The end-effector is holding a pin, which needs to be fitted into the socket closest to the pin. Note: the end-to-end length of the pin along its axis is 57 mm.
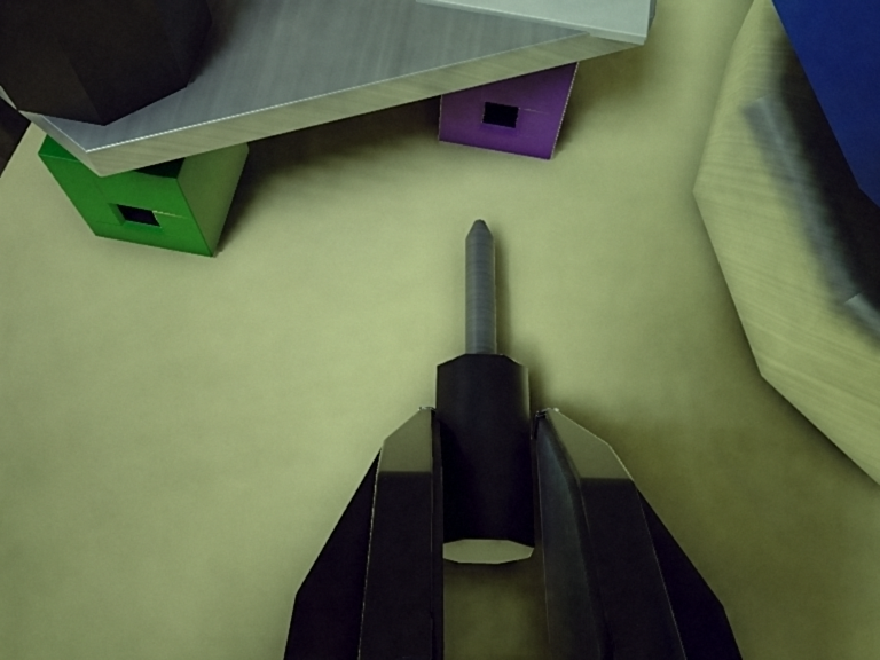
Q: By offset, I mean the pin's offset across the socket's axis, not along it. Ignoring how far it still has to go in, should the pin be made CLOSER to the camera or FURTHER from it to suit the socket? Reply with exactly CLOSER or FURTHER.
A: CLOSER
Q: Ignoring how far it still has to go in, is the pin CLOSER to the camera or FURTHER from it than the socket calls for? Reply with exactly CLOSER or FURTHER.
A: FURTHER
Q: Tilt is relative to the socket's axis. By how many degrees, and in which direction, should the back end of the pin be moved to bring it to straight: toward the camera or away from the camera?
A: 6°, away from the camera
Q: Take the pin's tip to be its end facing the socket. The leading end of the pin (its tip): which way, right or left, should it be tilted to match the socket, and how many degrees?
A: Right, 10°
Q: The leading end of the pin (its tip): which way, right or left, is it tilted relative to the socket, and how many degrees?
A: Left, 10°
